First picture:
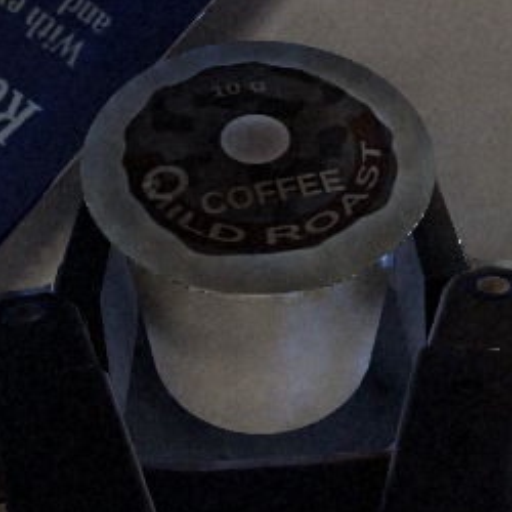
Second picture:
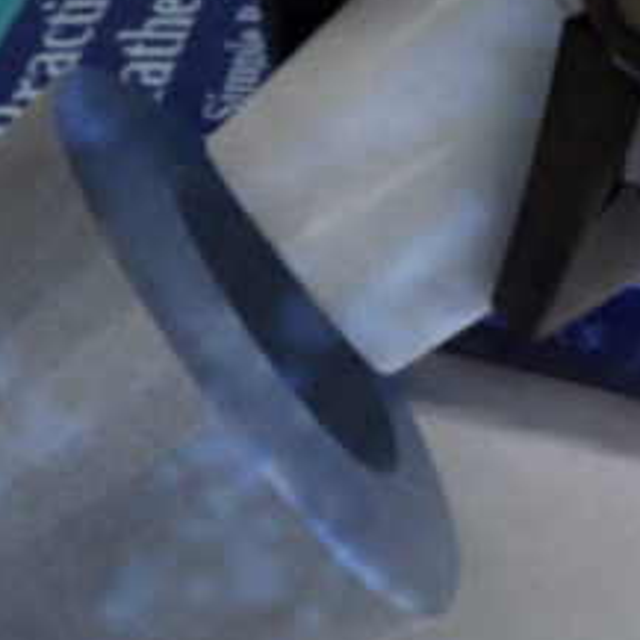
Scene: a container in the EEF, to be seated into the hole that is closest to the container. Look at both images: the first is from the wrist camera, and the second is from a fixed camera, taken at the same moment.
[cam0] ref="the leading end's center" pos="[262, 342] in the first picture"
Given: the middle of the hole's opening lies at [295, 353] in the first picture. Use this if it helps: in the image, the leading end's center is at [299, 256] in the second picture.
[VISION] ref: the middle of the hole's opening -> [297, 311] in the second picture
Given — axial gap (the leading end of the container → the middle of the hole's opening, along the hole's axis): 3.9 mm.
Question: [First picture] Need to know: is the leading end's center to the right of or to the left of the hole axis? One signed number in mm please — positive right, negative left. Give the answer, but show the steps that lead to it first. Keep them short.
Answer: Leading end at [262, 342], hole at [295, 353]
Gap along the axis ≈ 3.9 mm
Pushed straight in, it lands at [261, 355]
Its miss has a component of 33.8 px left
Scale that way ≈ 5.76 px/mm
Offset = 33.8 / 5.76 = 5.9 mm
Answer: -5.9

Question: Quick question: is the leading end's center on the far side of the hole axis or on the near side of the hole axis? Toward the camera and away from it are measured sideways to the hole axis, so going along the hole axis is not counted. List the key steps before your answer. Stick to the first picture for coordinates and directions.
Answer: The first picture: leading end at [262, 342], hole at [295, 353]
The second picture: leading end at [299, 256], hole at [297, 311]
Let g be the gap along the axis, d the offset away from the first picture's camera, and s the offset to the right in the first picture
s ≈ -5.9 mm
In the first picture it looks 1.1 mm out along the axis: 0.55 g + 0.83 d + 0.02 s = 1.1
In the second picture it looks 4.4 mm out along the axis: 0.98 g + 0.17 d - 0.12 s = 4.4
Solving: g = 4.0 mm, d = -1.2 mm
Answer: Near side

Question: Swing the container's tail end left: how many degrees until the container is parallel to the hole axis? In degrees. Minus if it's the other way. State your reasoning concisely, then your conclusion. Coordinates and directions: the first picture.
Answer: Leading end at [262, 342]
30 mm back along its center line: [259, 226]
If it were straight, that would be at [271, 231]
The difference has a component of 12.7 px left
At about 6.59 px/mm, that's 12.7 / 6.59 = 1.9 mm
Its tail end leans asin(1.9 / 30) = 4° that way, so its leading end points right
Answer: -4

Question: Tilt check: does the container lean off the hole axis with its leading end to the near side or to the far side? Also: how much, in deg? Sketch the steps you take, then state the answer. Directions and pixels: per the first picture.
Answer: If it were straight, the container would be seen about 34° from end-on
It's seen about 36° from end-on
Its tail end leans 36 - 34 = 2° to the far side, so its leading end points to the near side
Answer: 2° to the near side

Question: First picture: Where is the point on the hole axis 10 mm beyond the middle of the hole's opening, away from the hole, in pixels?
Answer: [299, 320]

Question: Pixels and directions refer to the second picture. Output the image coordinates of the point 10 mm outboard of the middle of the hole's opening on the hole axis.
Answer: [360, 265]

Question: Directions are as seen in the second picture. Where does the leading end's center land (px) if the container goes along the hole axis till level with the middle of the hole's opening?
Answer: [275, 274]
